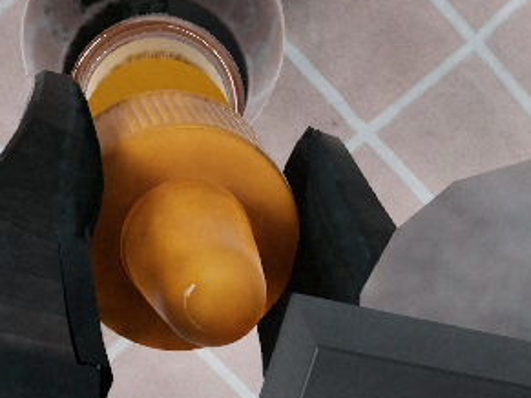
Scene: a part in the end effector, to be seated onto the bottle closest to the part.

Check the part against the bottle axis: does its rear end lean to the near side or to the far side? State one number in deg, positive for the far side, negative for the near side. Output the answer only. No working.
-4

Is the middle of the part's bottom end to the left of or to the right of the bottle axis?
Right

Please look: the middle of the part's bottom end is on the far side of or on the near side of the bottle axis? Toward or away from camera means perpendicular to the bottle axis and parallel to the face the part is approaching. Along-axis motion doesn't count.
Near side

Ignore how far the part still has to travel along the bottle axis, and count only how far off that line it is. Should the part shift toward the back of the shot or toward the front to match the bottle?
Toward the back

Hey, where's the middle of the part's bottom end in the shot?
[165, 202]

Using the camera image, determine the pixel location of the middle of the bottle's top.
[157, 132]

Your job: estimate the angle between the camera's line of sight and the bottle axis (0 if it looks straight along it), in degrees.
17

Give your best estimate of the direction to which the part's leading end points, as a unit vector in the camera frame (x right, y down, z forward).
[-0.20, -0.20, 0.96]

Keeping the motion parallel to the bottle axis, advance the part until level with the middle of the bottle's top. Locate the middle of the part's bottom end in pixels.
[161, 122]
